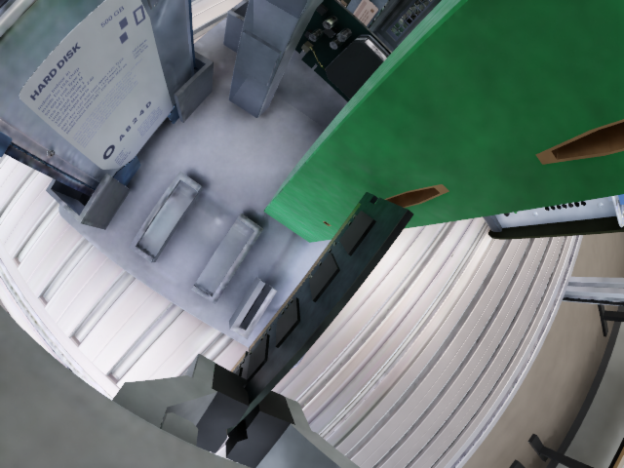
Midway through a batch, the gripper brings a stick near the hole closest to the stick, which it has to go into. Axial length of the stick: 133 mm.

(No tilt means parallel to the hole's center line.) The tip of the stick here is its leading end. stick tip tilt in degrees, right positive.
8

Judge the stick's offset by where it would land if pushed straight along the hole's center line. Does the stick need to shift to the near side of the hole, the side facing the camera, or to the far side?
far

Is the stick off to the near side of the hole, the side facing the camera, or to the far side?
near

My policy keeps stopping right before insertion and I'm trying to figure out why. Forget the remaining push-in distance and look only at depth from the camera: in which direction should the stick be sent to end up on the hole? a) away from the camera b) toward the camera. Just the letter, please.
a

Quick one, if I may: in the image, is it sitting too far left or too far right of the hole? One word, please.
left

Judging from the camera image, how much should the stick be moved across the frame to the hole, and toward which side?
3.6 mm toward the right

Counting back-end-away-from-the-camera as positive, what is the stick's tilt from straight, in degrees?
20 degrees

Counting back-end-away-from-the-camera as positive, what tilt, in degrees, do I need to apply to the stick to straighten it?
-20 degrees
